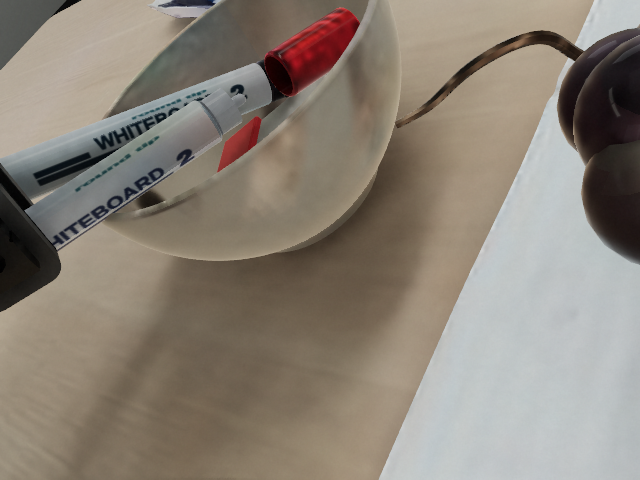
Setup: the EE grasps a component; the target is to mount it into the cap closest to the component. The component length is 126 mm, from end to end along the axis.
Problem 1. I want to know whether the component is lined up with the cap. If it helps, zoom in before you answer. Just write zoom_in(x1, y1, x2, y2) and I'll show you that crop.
zoom_in(80, 0, 300, 220)
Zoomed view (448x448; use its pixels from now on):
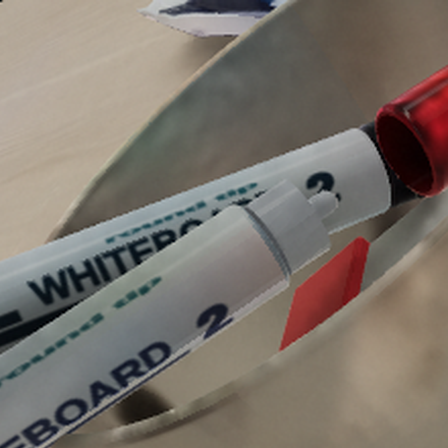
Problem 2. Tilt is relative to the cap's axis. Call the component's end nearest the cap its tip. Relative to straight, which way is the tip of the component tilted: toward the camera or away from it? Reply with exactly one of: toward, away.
toward
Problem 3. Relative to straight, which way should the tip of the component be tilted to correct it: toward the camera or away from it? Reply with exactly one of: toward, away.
away
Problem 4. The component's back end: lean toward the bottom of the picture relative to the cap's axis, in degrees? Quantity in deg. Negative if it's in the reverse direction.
0
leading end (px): (335, 196)
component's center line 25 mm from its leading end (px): (191, 291)
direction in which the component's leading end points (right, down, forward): [0.78, -0.59, 0.21]
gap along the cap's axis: 13.1 mm
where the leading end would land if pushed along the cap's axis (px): (403, 151)
